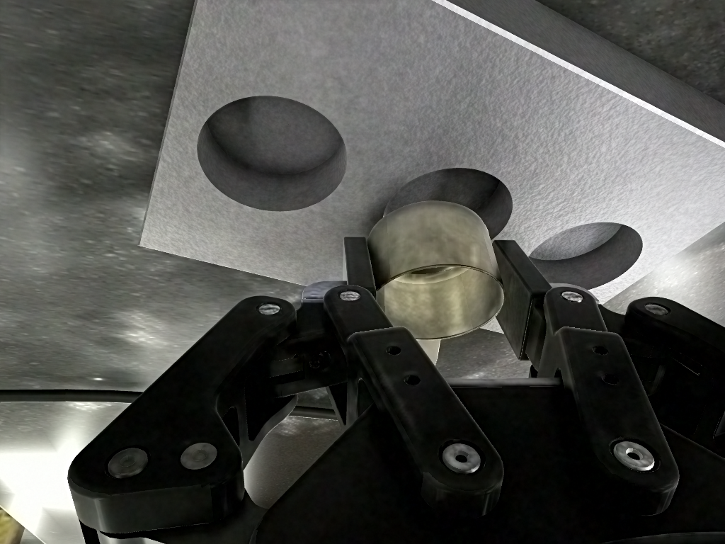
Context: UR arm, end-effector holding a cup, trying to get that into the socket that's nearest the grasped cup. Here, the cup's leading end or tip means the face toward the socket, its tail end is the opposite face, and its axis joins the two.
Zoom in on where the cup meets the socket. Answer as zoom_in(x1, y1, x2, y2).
zoom_in(260, 50, 590, 380)
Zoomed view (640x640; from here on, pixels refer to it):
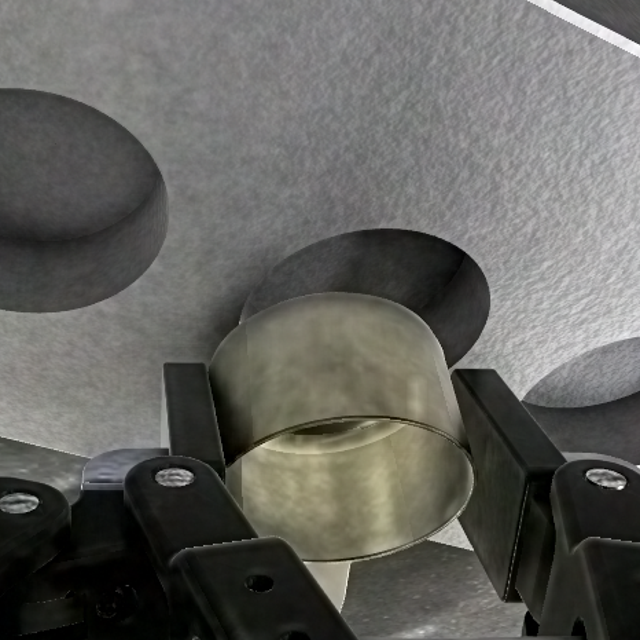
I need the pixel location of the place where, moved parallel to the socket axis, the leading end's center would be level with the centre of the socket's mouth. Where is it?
(318, 347)
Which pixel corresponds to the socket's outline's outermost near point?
(350, 232)
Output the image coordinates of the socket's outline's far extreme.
(374, 399)
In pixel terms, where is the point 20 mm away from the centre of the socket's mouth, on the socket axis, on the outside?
(381, 417)
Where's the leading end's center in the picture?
(320, 361)
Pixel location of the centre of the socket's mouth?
(363, 323)
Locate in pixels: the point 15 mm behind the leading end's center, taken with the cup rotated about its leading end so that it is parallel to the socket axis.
(331, 432)
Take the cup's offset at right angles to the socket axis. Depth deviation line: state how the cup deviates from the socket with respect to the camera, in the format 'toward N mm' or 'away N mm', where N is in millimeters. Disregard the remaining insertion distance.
away 3.8 mm
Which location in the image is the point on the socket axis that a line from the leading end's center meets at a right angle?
(366, 338)
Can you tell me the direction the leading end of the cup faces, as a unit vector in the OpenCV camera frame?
[-0.04, -0.80, 0.59]
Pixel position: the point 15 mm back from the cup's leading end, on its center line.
(331, 432)
